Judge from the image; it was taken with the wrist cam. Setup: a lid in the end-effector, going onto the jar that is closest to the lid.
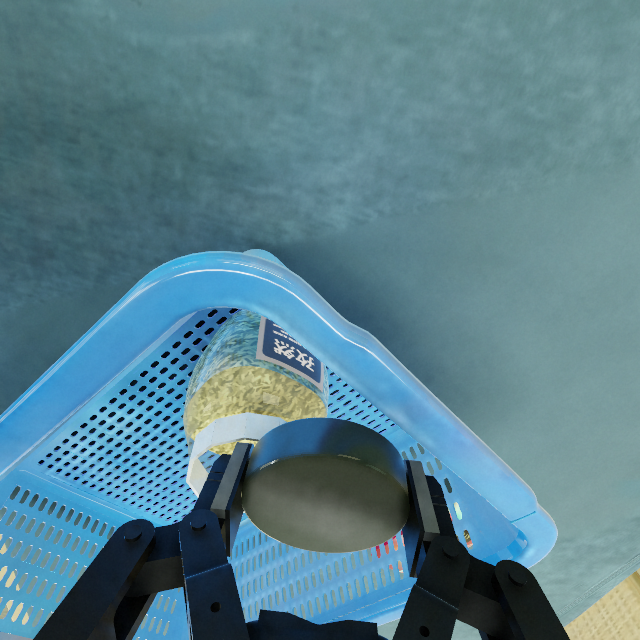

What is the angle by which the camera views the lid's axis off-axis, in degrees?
54 degrees
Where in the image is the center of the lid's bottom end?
(326, 470)
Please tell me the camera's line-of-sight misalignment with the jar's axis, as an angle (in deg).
56 degrees
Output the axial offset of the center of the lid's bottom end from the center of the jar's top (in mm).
11.2 mm
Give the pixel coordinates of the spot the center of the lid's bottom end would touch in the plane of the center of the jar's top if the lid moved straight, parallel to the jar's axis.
(324, 448)
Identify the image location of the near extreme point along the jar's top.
(246, 437)
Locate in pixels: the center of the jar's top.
(249, 479)
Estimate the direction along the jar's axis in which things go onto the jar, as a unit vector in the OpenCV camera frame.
[-0.06, -0.55, 0.83]
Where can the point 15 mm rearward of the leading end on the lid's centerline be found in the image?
(324, 504)
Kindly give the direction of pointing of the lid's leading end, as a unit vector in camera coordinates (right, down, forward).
[0.08, -0.54, 0.84]
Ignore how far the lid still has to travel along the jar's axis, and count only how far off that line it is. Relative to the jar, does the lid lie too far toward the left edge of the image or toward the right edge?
It lies too far toward the right edge.
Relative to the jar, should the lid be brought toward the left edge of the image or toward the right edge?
It should be brought toward the left edge.
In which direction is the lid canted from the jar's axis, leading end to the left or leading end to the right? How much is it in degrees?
right, 8 degrees
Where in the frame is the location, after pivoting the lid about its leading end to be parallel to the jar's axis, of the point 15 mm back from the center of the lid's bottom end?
(329, 504)
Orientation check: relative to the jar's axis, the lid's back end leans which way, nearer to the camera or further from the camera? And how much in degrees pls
0 degrees
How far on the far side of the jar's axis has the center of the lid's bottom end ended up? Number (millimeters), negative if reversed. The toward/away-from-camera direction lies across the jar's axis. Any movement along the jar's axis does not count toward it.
-21.7
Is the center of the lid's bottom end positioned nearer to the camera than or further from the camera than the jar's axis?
nearer
